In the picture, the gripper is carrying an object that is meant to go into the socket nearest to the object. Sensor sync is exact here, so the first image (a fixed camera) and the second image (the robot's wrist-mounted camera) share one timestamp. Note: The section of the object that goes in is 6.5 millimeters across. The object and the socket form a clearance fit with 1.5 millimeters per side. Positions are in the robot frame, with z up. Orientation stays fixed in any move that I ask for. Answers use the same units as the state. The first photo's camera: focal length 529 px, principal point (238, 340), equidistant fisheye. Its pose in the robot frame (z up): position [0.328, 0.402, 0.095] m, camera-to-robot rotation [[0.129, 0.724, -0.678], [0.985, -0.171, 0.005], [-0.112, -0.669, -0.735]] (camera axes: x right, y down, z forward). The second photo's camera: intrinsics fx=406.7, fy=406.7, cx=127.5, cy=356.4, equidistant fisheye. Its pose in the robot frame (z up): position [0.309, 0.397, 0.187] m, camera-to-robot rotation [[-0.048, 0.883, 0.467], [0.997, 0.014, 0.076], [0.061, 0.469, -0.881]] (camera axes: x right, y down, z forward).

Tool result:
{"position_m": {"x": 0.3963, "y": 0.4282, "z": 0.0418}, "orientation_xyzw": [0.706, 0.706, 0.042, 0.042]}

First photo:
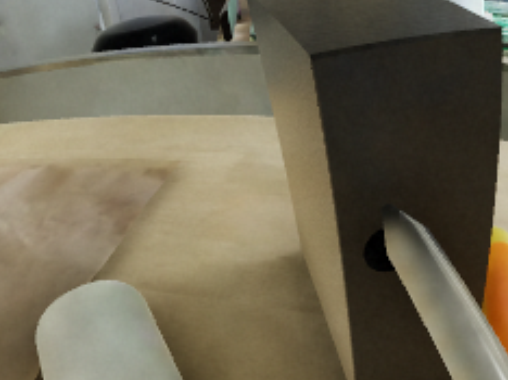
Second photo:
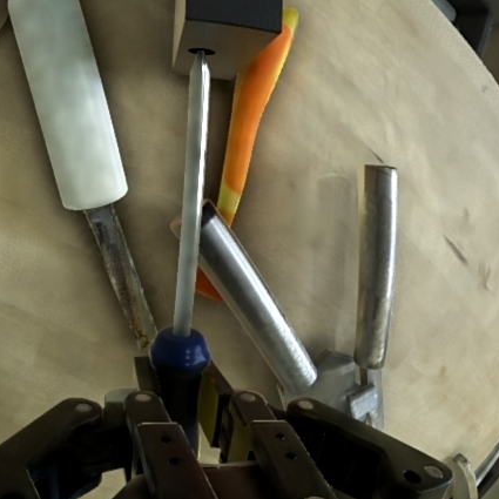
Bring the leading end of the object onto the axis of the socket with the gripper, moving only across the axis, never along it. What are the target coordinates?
{"x": 0.3963, "y": 0.4305, "z": 0.0326}
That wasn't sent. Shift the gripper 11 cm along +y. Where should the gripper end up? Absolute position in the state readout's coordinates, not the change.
{"x": 0.3963, "y": 0.5382, "z": 0.0418}
